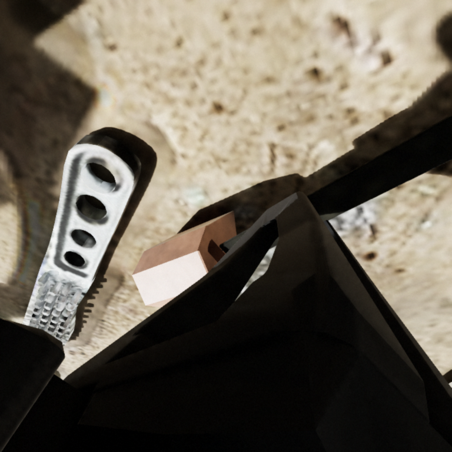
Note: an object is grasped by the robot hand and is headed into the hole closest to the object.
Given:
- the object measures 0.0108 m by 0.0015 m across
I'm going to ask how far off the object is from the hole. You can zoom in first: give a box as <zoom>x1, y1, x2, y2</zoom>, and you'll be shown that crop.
<zoom>170, 200, 270, 300</zoom>
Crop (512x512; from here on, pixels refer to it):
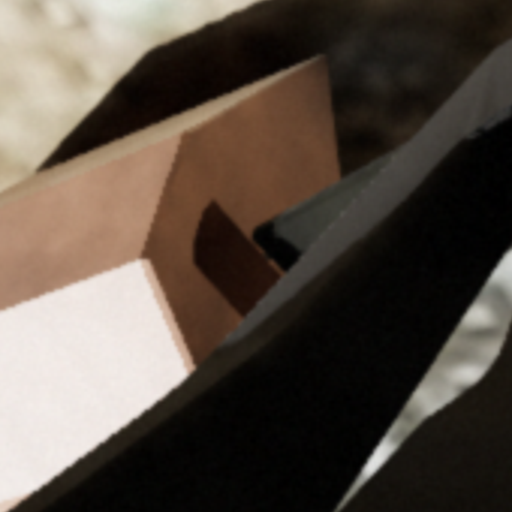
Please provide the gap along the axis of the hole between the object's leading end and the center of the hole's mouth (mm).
5 mm
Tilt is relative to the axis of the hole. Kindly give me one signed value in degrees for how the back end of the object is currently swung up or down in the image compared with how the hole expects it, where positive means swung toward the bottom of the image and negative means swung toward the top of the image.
-7°
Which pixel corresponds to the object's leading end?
(298, 281)
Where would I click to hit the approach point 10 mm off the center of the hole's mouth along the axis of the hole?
(369, 257)
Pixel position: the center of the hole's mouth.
(260, 294)
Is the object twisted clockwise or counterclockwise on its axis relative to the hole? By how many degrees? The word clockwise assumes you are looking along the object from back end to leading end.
clockwise, 6°
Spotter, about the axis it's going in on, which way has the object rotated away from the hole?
Clockwise
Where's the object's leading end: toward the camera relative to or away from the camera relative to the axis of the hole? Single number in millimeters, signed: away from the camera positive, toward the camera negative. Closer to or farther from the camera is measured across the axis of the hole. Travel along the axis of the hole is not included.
-2
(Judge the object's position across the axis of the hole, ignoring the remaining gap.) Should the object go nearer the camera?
No
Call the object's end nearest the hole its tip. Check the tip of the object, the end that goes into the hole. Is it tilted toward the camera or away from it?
Away from it
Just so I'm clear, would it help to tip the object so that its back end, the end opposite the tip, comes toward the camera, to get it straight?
No
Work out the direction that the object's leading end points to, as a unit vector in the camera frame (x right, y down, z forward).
[-0.70, 0.42, 0.58]
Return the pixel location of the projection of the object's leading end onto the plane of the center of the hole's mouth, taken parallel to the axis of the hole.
(246, 299)
